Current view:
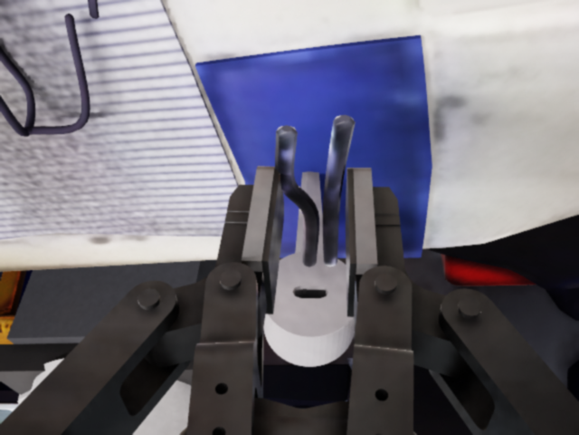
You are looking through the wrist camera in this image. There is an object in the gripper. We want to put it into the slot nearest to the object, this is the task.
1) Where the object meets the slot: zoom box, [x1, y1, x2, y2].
[250, 170, 390, 310]
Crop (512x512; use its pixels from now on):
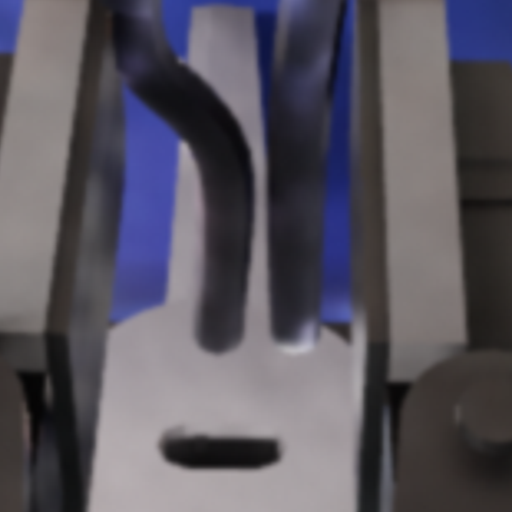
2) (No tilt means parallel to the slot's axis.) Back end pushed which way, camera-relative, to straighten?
Away from the camera.
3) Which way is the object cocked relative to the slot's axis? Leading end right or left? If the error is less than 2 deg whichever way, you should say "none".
none
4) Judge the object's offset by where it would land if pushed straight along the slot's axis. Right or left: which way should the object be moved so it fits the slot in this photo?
left
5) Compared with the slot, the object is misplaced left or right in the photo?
Right
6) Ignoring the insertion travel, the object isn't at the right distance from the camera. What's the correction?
Bring it closer to the camera.
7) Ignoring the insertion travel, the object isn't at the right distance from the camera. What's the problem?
It's too far from the camera.
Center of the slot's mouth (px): (221, 446)
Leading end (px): (255, 343)
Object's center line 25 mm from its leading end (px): (264, 200)
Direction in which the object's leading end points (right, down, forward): [0.01, 0.56, 0.83]
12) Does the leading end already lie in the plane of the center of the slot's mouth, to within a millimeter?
No
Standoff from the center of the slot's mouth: 18.8 mm
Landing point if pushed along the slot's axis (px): (250, 441)
